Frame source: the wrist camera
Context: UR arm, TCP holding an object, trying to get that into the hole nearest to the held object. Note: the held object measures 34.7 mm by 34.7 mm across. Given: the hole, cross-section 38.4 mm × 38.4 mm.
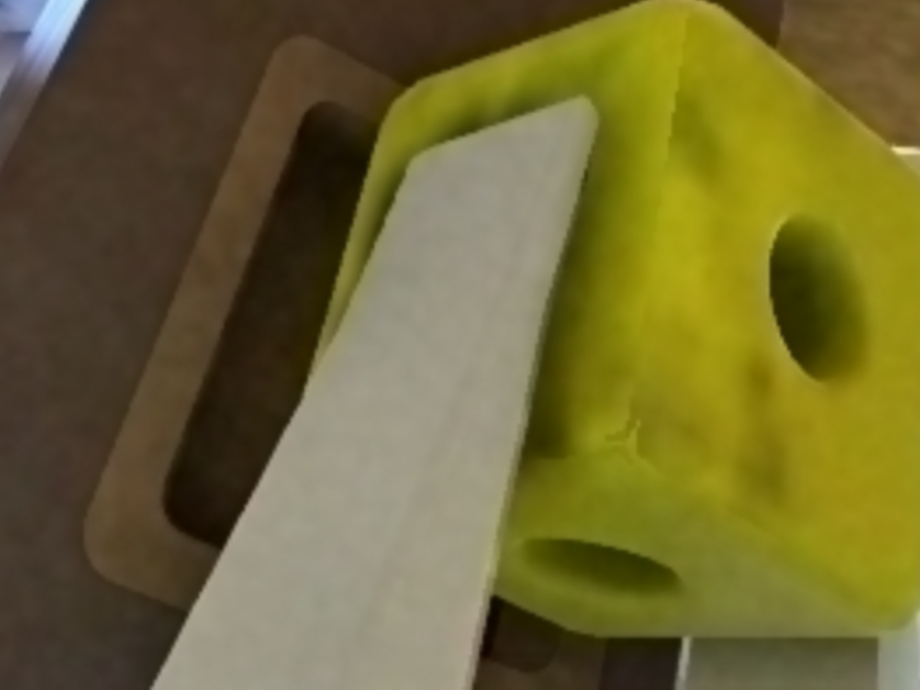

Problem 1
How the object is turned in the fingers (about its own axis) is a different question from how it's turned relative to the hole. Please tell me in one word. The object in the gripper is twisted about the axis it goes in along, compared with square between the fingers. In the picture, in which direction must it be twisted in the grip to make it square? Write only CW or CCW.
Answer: CW

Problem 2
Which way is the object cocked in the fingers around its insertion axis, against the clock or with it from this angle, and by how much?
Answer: Against the clock, 2.2°

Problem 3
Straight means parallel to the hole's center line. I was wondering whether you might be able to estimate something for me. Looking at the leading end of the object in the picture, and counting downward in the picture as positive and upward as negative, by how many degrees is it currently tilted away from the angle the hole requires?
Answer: -4.6°

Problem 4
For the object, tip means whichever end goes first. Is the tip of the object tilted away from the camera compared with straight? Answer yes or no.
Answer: no

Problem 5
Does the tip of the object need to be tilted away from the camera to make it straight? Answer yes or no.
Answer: yes
